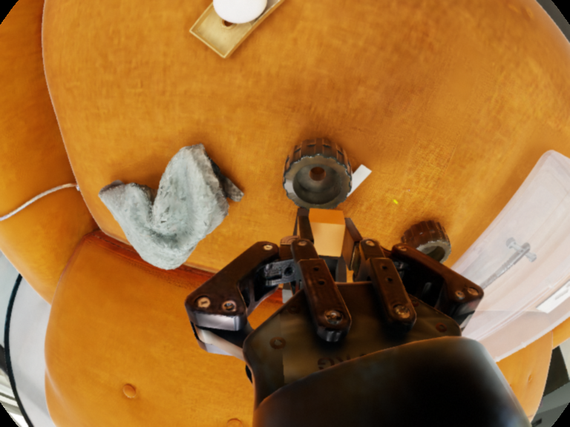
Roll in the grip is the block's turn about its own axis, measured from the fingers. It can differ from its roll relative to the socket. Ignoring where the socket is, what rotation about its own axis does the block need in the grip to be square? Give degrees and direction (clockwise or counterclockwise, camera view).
8.8° counterclockwise

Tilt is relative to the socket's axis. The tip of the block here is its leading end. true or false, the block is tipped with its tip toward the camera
true

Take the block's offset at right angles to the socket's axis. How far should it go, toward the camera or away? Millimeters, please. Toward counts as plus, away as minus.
+6 mm

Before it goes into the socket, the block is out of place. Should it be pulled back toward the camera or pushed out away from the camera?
Pulled back
